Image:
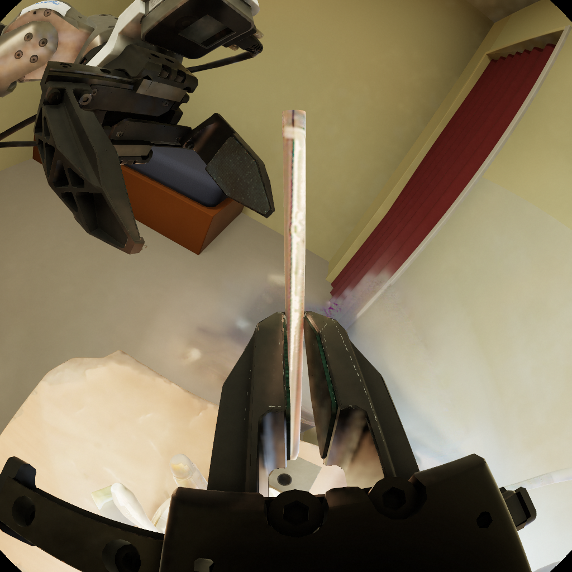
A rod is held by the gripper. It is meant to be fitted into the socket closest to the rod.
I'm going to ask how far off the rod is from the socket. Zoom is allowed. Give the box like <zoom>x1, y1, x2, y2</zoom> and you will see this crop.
<zoom>240, 410, 340, 510</zoom>
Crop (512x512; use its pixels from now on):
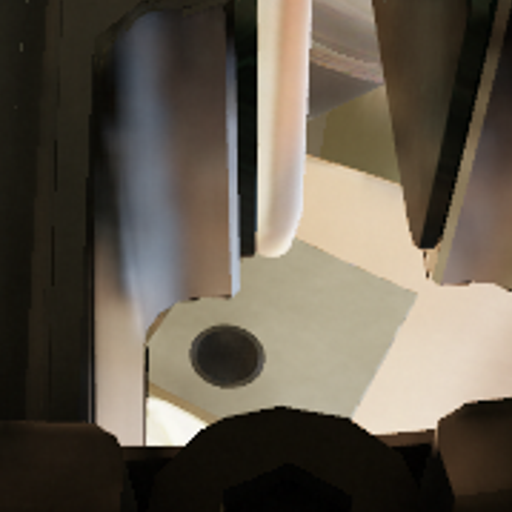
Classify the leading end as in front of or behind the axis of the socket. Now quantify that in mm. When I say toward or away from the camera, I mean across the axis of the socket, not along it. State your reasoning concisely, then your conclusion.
Leading end at (271, 240), socket at (227, 356)
Gap along the axis ≈ 31.8 mm
Pushed straight in, it lands at (231, 343)
Its miss has a component of 13.0 px away from the viewer
Scale that way ≈ 6.19 px/mm
Offset = 13.0 / 6.19 = 2.1 mm
Answer: 2.1 mm behind
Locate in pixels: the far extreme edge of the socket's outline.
(237, 331)
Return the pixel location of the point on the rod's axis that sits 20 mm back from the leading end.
(272, 155)
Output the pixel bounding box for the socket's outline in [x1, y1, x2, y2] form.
[196, 329, 258, 382]
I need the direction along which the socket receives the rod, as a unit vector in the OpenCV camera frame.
[-0.15, 0.90, 0.41]
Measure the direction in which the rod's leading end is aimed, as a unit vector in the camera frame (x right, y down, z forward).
[0.01, 0.91, 0.41]
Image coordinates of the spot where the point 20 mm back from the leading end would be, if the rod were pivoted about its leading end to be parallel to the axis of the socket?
(302, 156)
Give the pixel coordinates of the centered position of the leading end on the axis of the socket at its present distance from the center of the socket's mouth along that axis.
(267, 254)
